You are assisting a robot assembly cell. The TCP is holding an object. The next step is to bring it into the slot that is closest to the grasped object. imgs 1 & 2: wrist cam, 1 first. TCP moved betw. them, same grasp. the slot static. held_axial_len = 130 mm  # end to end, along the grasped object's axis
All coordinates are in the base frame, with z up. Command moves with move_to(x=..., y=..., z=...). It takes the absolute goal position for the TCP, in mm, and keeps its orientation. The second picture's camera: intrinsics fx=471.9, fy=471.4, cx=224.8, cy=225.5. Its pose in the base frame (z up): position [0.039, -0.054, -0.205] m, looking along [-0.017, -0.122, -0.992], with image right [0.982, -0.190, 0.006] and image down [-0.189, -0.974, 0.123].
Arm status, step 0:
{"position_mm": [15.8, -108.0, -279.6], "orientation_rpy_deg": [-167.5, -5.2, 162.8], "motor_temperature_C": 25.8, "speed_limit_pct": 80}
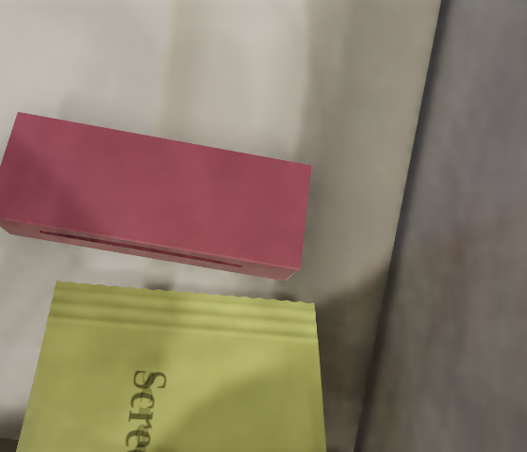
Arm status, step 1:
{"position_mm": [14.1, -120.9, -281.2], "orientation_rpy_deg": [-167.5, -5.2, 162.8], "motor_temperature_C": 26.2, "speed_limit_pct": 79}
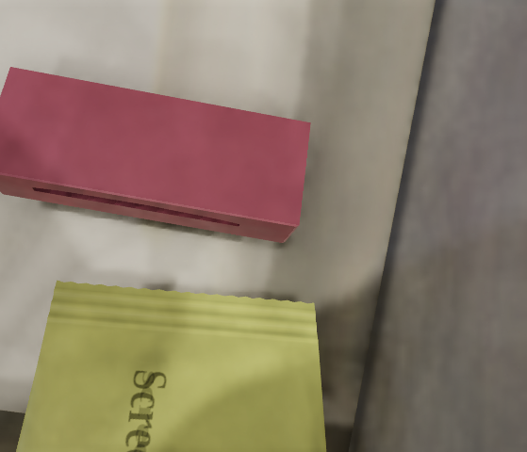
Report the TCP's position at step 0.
[15.8, -108.0, -279.6]
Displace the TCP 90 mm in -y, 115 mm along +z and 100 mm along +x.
move_to(x=114.1, y=-210.9, z=-166.2)
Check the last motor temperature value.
26.2 C
